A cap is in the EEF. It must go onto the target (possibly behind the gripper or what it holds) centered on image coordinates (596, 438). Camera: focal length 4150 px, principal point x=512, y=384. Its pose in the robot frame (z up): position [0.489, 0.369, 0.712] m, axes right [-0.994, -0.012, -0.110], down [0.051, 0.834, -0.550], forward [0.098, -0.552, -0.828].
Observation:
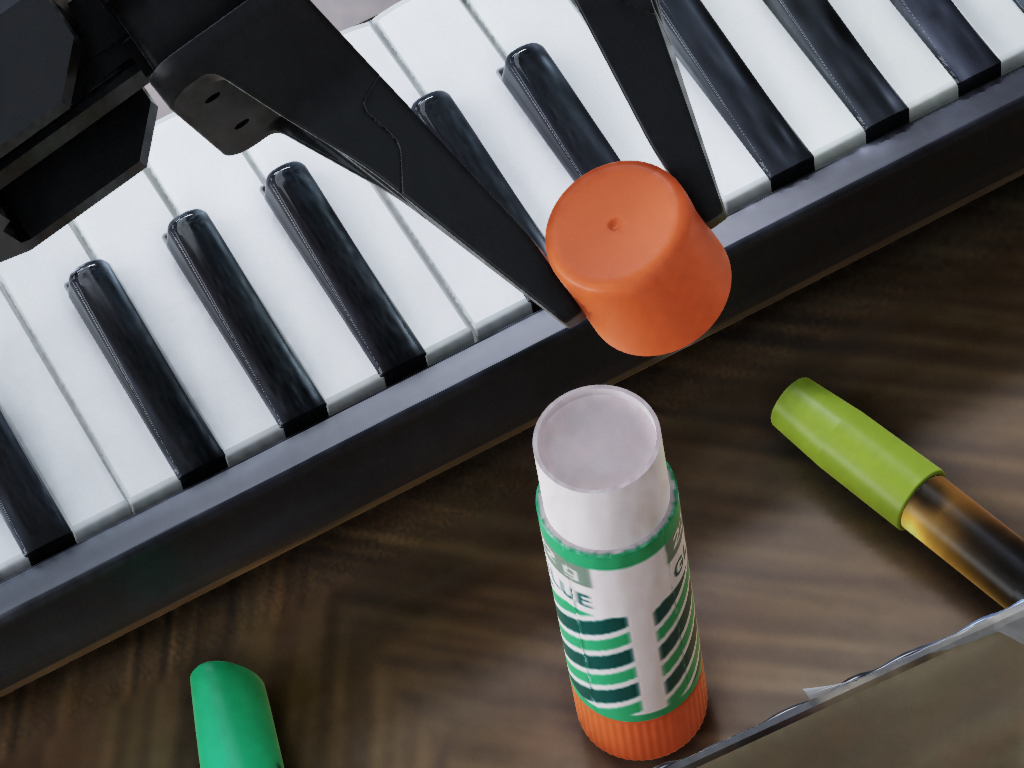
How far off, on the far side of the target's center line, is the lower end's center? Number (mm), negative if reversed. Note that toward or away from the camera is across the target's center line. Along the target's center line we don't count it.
3.8

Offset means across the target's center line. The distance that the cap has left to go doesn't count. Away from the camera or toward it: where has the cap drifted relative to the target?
Away from it

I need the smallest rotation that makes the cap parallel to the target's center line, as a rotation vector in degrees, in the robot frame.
[6, -14, 0]

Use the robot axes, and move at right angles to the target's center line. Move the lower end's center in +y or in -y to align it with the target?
+y

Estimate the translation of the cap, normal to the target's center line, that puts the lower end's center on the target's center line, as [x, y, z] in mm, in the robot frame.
[14.2, 5.6, 0.0]

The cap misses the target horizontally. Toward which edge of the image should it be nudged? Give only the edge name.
left

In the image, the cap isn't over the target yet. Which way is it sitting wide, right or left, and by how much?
Right, 14.8 mm

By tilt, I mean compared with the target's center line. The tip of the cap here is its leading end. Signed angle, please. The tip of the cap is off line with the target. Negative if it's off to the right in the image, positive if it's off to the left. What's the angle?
-15°

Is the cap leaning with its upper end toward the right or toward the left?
Its upper end is leaning toward the left.

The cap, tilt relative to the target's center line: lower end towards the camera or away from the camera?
Away

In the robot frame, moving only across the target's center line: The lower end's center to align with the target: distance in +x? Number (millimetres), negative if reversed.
14.2

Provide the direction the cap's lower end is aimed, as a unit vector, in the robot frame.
[-0.24, -0.10, -0.97]

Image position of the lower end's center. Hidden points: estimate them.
x=659, y=288

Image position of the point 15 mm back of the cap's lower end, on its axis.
x=630, y=247

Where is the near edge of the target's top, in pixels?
x=604, y=493

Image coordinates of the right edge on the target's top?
x=661, y=428

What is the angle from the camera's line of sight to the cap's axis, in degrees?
34

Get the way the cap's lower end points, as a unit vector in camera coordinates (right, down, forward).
[0.35, 0.44, 0.83]

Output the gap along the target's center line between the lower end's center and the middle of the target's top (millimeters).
37.1

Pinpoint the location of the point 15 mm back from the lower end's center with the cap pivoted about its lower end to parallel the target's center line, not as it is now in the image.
x=652, y=237

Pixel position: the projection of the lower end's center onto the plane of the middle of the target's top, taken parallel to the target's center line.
x=676, y=408

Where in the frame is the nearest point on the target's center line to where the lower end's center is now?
x=576, y=320

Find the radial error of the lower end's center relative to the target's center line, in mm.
15.2
